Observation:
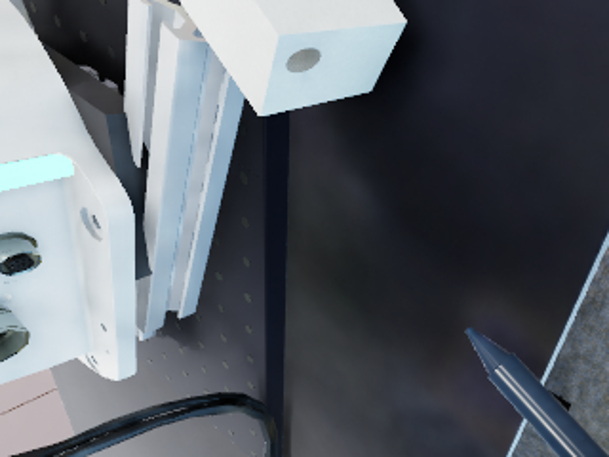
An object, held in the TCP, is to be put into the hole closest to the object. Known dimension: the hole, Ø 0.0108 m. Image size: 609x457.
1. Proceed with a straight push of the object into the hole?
Not yet. Tilt the object's tail end 8 degrees left and 18 degrees farther from the camera, pivoting on its leading end. Shift the object 4.8 mm right and 2.3 mm farther from the camera. Then guide it straight in.
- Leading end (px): (467, 328)
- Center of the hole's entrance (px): (303, 60)
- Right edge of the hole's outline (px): (320, 52)
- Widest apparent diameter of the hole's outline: 37 px
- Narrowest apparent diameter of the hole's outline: 21 px
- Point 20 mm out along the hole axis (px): (342, 116)
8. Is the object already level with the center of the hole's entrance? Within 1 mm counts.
No
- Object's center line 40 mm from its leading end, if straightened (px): (543, 438)
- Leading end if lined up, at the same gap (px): (480, 318)
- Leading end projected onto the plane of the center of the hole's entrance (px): (286, 64)
